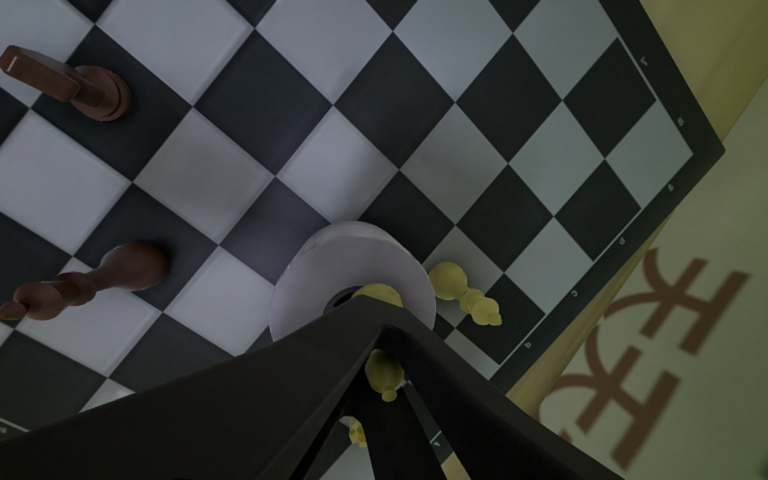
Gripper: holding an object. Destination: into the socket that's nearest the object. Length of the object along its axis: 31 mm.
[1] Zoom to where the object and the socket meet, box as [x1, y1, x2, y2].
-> [250, 240, 470, 460]
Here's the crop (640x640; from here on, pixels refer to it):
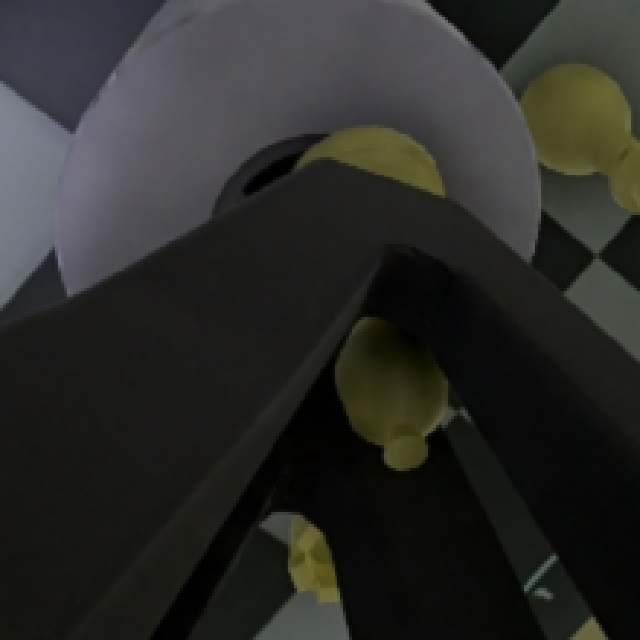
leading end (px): (362, 195)
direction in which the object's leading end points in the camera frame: [-0.09, -0.28, 0.96]
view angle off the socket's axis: 27°
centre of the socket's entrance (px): (310, 225)

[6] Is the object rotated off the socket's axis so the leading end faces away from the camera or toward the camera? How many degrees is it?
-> toward, 5°

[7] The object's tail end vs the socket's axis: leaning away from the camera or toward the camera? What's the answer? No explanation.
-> away
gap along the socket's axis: 1.5 mm

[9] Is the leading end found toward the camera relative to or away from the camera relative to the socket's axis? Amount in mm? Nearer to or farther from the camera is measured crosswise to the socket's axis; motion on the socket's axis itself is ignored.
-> toward, 2.8 mm

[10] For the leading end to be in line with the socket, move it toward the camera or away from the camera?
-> away
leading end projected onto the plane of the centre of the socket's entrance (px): (360, 189)
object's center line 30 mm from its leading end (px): (385, 433)
